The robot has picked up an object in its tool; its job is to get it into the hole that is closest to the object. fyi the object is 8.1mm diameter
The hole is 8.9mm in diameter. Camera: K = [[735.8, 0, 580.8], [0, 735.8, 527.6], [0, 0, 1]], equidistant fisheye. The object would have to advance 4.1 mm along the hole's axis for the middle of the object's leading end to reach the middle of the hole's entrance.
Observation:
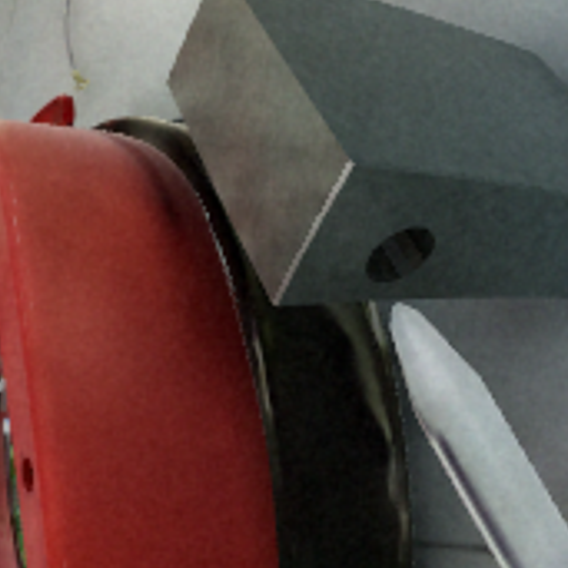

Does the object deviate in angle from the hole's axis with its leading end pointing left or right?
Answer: right
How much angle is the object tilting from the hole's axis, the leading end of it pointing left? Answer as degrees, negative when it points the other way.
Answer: -2
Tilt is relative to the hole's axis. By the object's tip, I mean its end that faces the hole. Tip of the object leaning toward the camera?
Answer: Yes
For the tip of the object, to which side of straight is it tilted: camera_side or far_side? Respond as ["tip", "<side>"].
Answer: ["tip", "camera_side"]
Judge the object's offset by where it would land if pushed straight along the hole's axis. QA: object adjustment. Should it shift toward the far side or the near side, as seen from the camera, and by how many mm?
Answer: Near side, 2.2 mm
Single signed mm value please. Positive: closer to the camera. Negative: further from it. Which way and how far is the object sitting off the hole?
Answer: -2.2
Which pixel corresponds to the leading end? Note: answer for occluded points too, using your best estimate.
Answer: (396, 305)
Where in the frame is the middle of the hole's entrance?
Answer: (400, 255)
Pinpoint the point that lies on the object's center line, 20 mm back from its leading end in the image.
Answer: (477, 448)
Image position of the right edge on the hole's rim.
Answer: (434, 234)
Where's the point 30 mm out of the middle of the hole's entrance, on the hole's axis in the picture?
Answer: (537, 465)
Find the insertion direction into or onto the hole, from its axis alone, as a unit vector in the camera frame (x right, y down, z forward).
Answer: [-0.54, -0.83, 0.15]
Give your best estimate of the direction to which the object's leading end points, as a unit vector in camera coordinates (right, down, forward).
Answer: [-0.51, -0.86, 0.11]
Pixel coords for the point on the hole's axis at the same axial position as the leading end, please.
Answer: (416, 280)
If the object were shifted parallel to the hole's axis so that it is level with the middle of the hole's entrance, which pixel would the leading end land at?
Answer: (380, 280)
